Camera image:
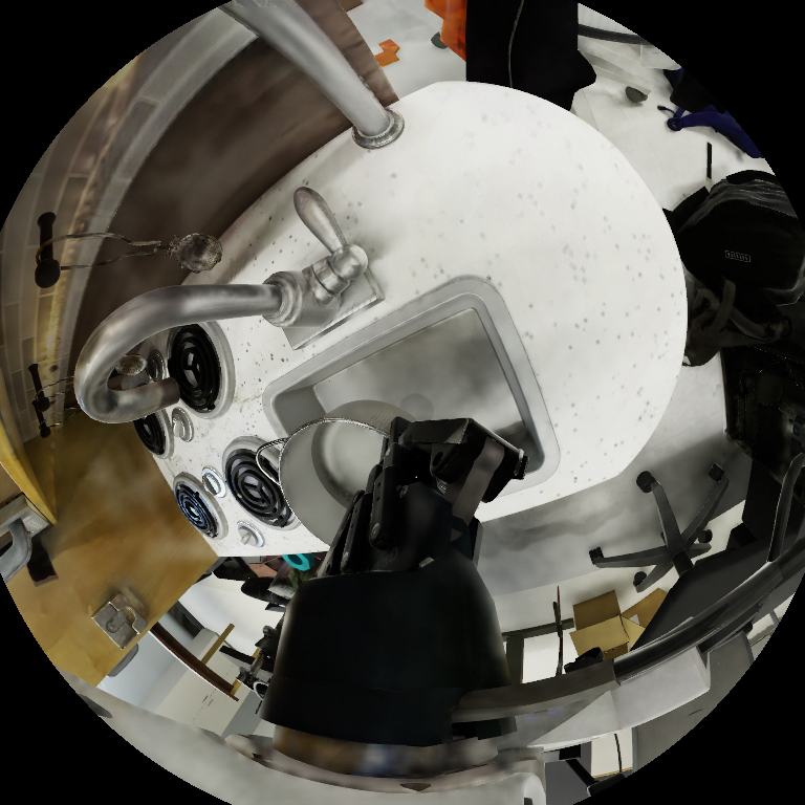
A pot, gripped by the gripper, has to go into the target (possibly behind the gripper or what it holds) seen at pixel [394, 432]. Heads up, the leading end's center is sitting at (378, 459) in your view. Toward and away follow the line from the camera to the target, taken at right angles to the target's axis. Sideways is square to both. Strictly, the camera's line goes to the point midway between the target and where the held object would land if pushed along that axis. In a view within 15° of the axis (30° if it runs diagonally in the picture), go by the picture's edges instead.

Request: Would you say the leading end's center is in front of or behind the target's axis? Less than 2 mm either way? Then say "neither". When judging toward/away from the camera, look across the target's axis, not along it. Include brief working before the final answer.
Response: Leading end at (378, 459), target at (394, 432)
Gap along the axis ≈ 8.9 mm
Pushed straight in, it lands at (381, 454)
Its miss has a component of 26.1 px away from the viewer
Scale that way ≈ 0.94 px/mm
Offset = 26.1 / 0.94 = 27.8 mm
Final answer: Behind

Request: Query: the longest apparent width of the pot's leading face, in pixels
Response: 116

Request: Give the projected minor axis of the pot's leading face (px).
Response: 94

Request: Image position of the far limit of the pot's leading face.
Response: (354, 494)

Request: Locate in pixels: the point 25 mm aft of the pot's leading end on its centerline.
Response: (368, 474)

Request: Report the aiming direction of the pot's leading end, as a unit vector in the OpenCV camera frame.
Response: [0.25, -0.33, 0.91]

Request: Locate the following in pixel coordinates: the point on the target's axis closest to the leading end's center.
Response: (391, 436)
